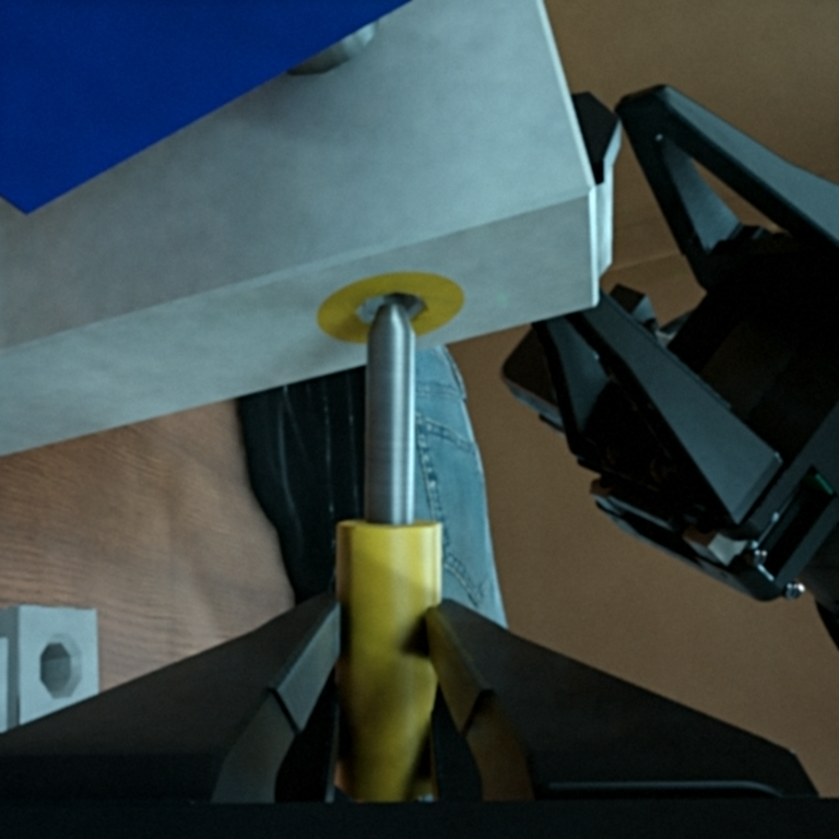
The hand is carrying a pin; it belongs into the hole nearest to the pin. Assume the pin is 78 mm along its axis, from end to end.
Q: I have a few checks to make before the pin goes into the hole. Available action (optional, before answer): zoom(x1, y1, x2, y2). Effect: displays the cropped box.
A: zoom(270, 260, 520, 510)
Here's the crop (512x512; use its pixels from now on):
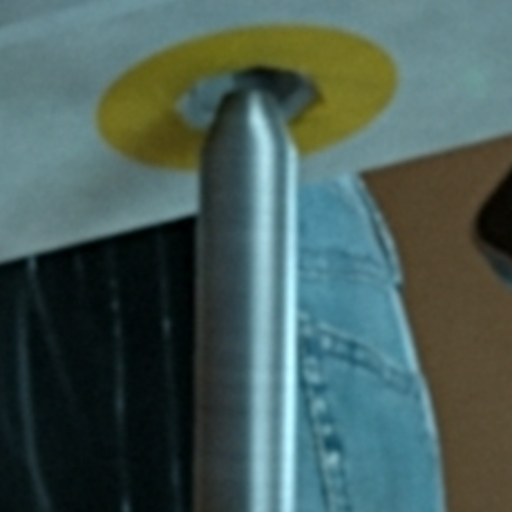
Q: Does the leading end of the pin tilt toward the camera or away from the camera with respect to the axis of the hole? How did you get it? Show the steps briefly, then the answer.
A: If it were straight, the pin would be seen about 63° from end-on
It's seen about 79° from end-on
Its tail end leans 79 - 63 = 16° away from the camera, so its leading end points toward the camera
Answer: Toward
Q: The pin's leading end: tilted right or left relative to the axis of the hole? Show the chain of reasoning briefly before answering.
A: Leading end at (247, 92)
30 mm back along its center line: (245, 460)
If it were straight, that would be at (308, 445)
The difference has a component of 67.3 px left
At about 12.77 px/mm, that's 67.3 / 12.77 = 5.3 mm
Its tail end leans asin(5.3 / 30) = 10° that way, so its leading end points right
Answer: Right
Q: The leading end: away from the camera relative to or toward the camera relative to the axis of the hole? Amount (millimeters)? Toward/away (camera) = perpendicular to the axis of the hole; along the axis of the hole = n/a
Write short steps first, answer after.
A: Leading end at (247, 92), hole at (248, 103)
Gap along the axis ≈ 1.3 mm
Pushed straight in, it lands at (244, 78)
Its miss has a component of 25.1 px toward the camera
Scale that way ≈ 5.46 px/mm
Offset = 25.1 / 5.46 = 4.6 mm
Answer: Toward, 4.6 mm
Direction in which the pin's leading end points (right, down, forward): [0.00, -1.00, 0.05]
